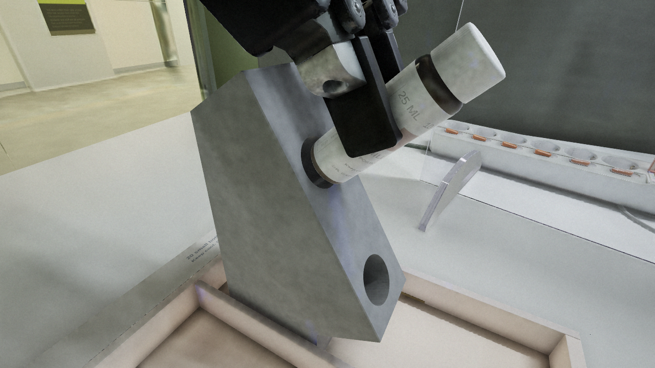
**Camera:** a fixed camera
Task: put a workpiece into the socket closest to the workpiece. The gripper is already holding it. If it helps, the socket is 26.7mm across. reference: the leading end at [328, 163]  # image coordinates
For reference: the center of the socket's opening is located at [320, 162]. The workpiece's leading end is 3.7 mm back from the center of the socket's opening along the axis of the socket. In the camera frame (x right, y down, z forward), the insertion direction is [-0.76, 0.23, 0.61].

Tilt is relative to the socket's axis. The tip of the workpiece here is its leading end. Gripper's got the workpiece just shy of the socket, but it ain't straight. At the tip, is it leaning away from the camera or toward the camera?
Away
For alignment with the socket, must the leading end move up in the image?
yes
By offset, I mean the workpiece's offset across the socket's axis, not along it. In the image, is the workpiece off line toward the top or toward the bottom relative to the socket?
Toward the bottom
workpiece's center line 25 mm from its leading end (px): [365, 136]
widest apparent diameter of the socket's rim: 55 px
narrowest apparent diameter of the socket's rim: 33 px
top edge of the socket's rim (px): [310, 136]
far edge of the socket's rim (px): [334, 157]
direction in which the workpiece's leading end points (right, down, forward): [-0.64, 0.42, 0.64]
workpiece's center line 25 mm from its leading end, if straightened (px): [372, 147]
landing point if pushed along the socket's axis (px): [322, 165]
